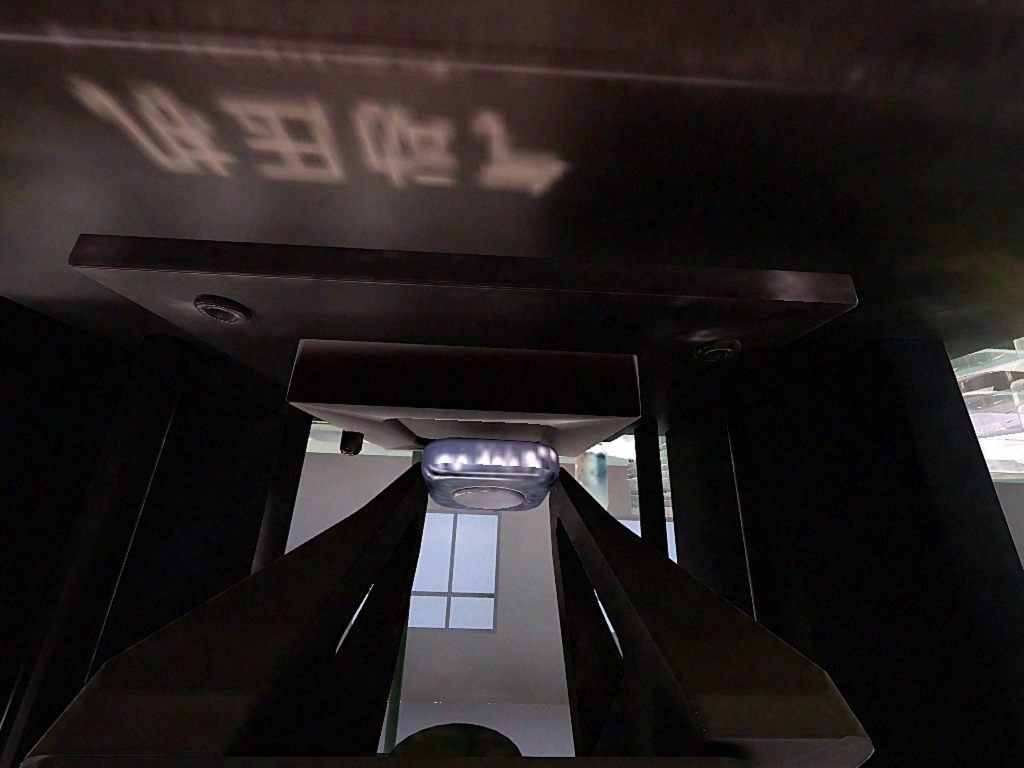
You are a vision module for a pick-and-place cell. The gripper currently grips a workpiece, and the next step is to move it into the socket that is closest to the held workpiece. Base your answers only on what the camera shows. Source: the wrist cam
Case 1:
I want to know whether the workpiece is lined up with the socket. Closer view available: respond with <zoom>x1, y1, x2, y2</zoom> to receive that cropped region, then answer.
<zoom>170, 270, 590, 690</zoom>
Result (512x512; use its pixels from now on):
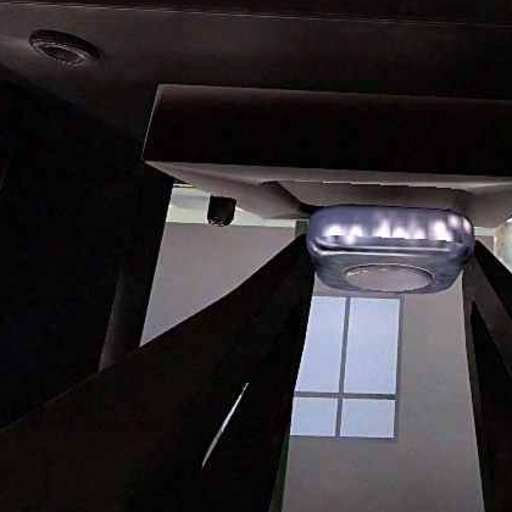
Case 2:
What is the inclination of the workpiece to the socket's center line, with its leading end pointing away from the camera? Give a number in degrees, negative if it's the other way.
13.6
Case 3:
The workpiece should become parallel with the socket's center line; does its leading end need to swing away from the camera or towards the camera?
towards
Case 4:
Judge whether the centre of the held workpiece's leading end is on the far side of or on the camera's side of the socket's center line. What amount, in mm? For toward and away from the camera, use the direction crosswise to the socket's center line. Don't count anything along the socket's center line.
3 mm to the far side
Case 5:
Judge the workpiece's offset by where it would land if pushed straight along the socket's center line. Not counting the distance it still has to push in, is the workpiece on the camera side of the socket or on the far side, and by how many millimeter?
On the far side, 3 mm.
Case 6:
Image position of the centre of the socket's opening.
(371,205)
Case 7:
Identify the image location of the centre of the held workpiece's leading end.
(390,237)
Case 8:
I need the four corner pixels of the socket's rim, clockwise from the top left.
(247,179), (479,189), (452,222), (300,216)
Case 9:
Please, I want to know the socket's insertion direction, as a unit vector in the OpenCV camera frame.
[0.04, -0.95, 0.31]
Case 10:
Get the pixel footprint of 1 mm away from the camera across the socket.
0.6
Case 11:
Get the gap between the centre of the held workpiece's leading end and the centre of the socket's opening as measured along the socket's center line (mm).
8
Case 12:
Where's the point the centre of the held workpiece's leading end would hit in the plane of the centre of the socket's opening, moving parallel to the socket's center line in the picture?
(391,208)
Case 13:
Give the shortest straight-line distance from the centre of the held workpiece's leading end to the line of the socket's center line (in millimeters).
6
